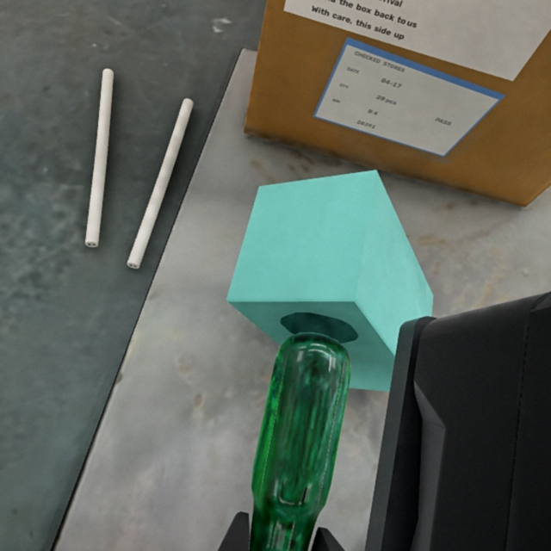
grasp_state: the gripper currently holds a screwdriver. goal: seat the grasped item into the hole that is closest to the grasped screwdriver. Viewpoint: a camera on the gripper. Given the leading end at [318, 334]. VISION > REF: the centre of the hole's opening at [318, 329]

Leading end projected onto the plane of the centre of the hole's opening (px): [320, 327]
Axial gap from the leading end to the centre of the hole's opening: 0.25 cm
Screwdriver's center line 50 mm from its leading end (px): [287, 501]
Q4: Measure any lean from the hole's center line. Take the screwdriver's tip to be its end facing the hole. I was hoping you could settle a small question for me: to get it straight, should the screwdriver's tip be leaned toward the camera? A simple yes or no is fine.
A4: No
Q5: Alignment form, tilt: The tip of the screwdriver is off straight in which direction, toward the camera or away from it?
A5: The tip is off straight by 13° toward the camera.
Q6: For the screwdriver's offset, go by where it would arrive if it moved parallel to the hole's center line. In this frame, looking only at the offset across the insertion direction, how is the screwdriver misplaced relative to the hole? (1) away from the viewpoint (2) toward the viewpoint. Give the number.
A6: 2
